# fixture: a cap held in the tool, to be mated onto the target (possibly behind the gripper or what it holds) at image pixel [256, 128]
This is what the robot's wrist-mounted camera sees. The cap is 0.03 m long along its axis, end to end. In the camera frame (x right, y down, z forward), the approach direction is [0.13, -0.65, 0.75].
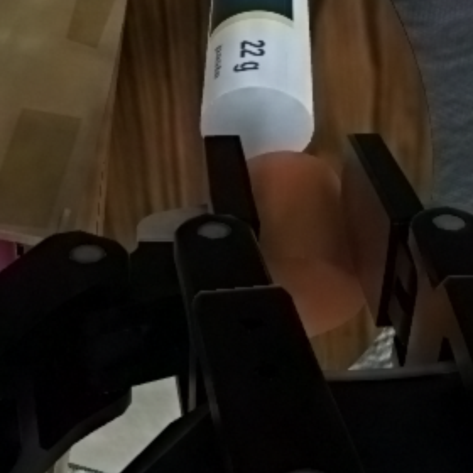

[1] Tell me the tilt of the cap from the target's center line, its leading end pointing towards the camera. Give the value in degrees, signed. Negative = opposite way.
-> -6
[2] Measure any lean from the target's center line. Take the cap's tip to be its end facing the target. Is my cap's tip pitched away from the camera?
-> Yes.
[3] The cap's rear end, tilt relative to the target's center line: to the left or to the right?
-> right
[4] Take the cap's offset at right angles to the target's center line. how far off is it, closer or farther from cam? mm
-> closer, 1.1 mm
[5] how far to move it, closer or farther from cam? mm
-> farther, 1.1 mm
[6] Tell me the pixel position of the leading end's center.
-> (278,199)
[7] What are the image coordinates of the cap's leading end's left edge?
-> (214,203)
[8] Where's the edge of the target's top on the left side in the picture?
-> (199,127)
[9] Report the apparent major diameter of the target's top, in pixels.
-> 113 px
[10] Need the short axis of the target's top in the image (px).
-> 80 px
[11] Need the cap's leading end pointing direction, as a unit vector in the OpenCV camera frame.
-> [0.02, -0.55, 0.83]
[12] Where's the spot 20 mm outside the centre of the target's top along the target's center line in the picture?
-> (254,192)
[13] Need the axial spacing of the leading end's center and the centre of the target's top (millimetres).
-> 22.6 mm
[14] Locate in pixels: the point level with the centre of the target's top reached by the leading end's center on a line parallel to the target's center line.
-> (279,126)
